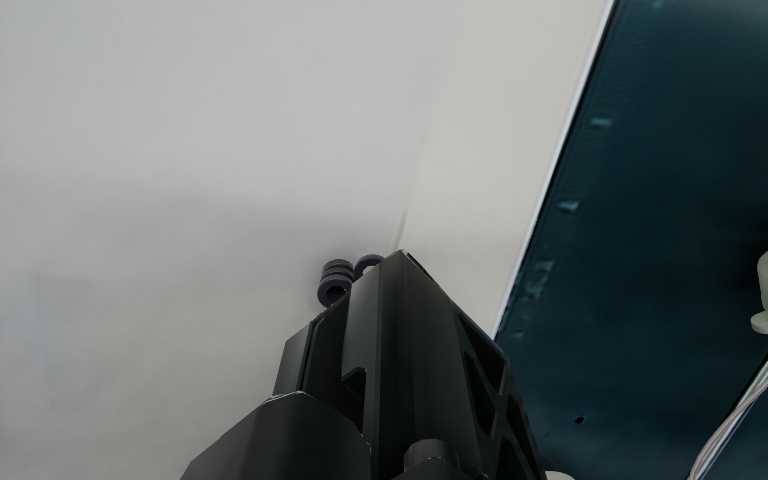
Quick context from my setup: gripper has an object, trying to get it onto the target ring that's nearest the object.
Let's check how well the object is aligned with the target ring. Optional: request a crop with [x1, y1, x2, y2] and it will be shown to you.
[270, 140, 460, 330]
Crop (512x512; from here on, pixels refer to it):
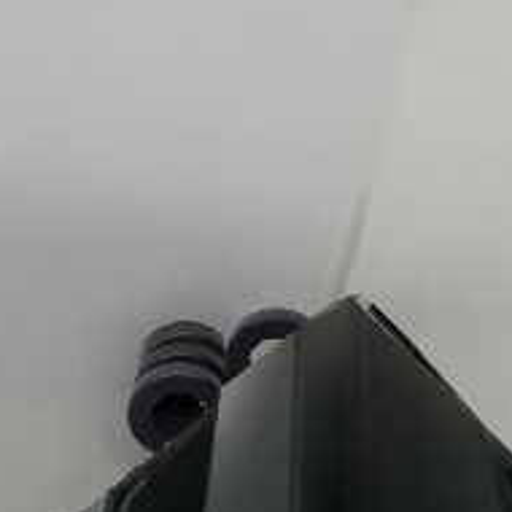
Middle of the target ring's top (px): (178, 417)
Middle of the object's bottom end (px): (277, 353)
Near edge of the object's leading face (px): (274, 306)
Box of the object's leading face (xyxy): [223, 306, 330, 399]
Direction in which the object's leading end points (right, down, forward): [0.00, -0.43, 0.90]
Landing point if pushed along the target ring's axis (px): (275, 341)
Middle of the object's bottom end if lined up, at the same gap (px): (179, 429)
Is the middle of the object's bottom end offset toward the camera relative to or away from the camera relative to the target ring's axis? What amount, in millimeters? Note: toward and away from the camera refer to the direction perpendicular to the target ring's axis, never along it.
7 mm toward
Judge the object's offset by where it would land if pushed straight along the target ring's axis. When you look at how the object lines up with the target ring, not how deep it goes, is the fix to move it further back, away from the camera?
Yes
